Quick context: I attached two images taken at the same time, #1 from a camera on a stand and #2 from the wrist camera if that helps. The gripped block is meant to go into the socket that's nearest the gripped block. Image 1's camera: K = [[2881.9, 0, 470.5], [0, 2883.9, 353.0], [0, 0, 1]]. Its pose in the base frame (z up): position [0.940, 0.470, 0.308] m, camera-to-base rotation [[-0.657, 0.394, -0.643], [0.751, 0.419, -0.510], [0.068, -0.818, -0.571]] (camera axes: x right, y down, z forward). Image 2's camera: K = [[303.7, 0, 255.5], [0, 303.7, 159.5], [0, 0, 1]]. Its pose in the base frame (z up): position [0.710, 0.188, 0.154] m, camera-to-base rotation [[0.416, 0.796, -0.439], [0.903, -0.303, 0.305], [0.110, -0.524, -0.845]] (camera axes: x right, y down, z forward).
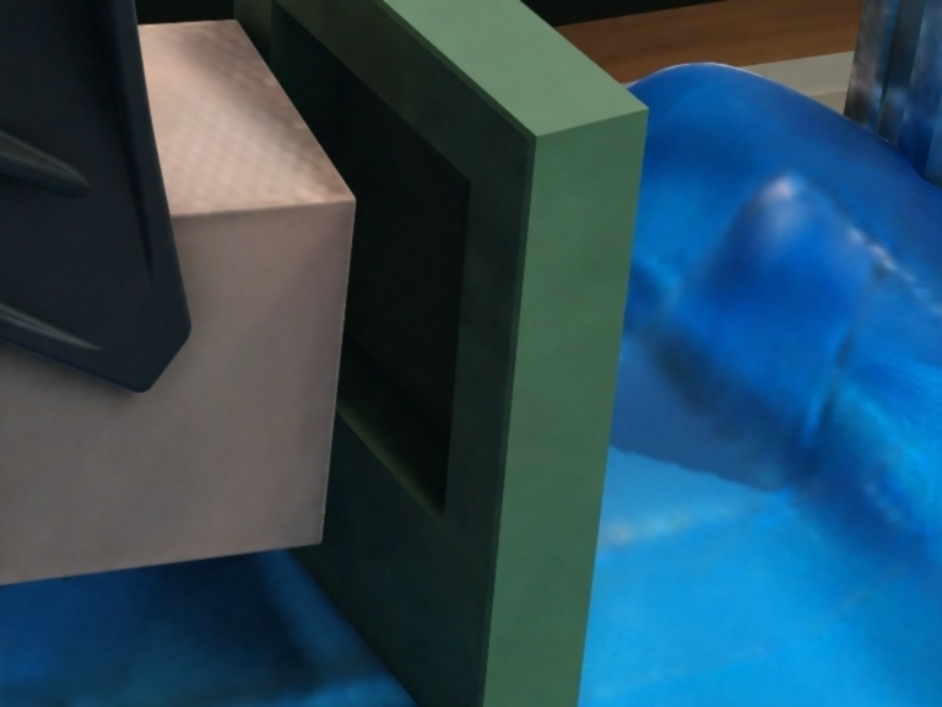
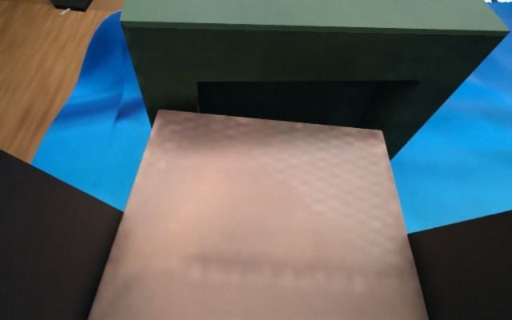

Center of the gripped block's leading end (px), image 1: (279, 277)
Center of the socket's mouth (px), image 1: (356, 261)
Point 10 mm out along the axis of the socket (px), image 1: (297, 276)
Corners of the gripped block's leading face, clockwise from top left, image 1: (237, 16), (357, 198), (322, 546), (213, 343)
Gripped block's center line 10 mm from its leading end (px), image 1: (216, 283)
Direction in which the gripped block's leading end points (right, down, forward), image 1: [0.93, -0.10, 0.36]
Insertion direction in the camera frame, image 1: [0.86, -0.25, 0.45]
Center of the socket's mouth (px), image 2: (289, 148)
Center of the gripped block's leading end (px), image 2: (260, 179)
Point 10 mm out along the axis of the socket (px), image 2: (295, 174)
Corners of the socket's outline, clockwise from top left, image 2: (194, 81), (421, 80), (341, 185), (204, 193)
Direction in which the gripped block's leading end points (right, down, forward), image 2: [0.06, -0.81, 0.58]
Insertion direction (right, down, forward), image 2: [-0.12, -0.85, 0.51]
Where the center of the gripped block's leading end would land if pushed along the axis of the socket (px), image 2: (257, 160)
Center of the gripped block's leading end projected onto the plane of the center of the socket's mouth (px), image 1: (322, 265)
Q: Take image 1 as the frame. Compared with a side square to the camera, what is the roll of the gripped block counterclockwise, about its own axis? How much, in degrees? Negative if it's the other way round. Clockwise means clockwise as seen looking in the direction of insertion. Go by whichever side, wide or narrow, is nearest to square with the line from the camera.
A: -32
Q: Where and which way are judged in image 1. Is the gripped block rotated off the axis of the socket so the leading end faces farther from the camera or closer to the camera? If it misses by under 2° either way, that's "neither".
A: Closer
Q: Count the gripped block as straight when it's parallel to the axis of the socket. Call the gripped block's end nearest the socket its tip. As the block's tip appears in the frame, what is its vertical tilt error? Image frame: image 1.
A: Tip tilted down
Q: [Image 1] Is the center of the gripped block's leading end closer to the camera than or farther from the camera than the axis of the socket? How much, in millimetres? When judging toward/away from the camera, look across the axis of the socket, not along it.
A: 12 mm farther
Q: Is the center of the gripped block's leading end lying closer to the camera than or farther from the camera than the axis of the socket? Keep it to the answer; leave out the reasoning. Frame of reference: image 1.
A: Farther
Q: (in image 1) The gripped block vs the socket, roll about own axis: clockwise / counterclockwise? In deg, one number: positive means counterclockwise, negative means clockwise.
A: +1
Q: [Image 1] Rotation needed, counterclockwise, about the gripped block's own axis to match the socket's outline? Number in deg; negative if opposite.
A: -1
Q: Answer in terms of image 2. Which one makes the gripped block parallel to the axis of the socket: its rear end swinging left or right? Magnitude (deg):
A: 9° right
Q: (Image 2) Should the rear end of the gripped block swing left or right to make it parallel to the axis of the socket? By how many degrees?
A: 9° right
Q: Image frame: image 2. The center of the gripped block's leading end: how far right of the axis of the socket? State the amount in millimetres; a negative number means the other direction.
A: -11
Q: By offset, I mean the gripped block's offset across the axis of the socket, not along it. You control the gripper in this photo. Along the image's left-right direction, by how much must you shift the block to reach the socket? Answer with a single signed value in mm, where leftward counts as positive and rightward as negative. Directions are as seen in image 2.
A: -11 mm
